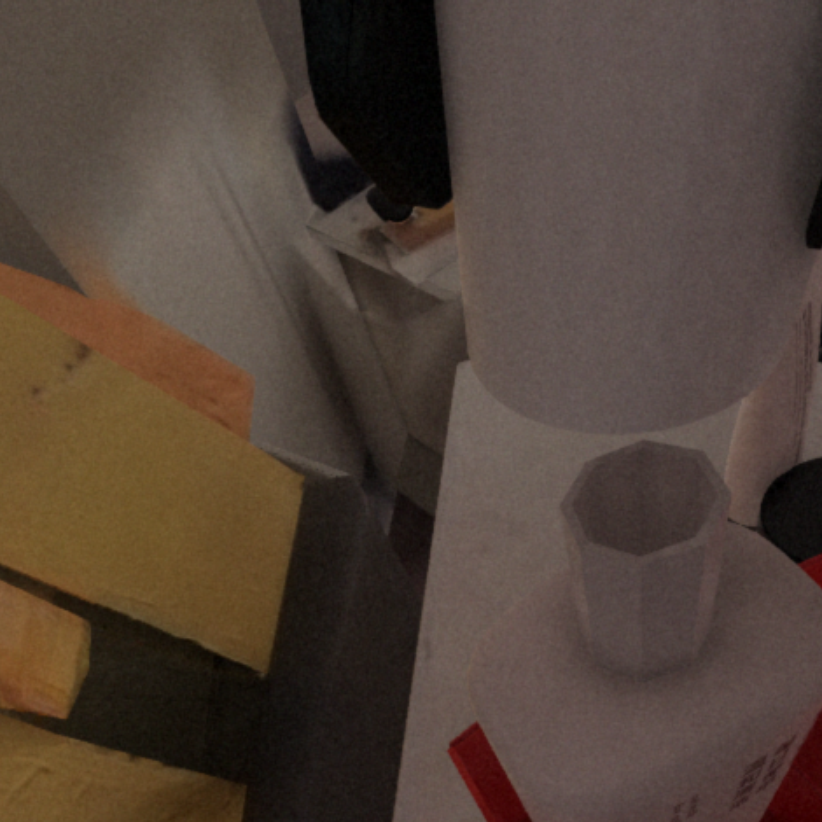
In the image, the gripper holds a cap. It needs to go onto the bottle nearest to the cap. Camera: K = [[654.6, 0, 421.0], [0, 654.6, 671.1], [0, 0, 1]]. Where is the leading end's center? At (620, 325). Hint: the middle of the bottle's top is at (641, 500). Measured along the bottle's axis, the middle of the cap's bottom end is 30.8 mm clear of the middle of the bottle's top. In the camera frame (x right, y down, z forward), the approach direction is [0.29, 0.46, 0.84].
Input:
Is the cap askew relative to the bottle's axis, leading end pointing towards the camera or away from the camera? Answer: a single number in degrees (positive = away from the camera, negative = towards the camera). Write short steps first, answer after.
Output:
If it were straight, the cap would be seen about 54° from end-on
It's seen about 56° from end-on
Its upper end leans 56 - 54 = 2° away from the camera, so its leading end points towards the camera
Answer: -2

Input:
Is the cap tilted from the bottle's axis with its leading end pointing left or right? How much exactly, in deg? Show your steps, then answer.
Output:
Leading end at (620, 325)
10 mm back along its center line: (635, 194)
If it were straight, that would be at (616, 199)
The difference has a component of 19.0 px right
At about 15.03 px/mm, that's 19.0 / 15.03 = 1.3 mm
Its upper end leans asin(1.3 / 10) = 7° that way, so its leading end points left
Answer: Left, 7°

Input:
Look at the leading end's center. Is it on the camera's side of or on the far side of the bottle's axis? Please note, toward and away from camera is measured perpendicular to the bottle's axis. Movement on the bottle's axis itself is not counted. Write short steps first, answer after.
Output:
Leading end at (620, 325), bottle at (641, 500)
Gap along the axis ≈ 30.8 mm
Pushed straight on, it lands at (627, 549)
Its miss has a component of 48.4 px towards the camera
Scale that way ≈ 6.25 px/mm
Offset = 48.4 / 6.25 = 7.7 mm
Answer: Camera's side
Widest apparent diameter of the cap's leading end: 321 px
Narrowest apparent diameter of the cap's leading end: 195 px
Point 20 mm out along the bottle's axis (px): (641, 367)
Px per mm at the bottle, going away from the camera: 6.0
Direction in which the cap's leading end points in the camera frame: [0.16, 0.48, 0.86]
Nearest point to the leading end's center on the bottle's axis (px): (641, 265)
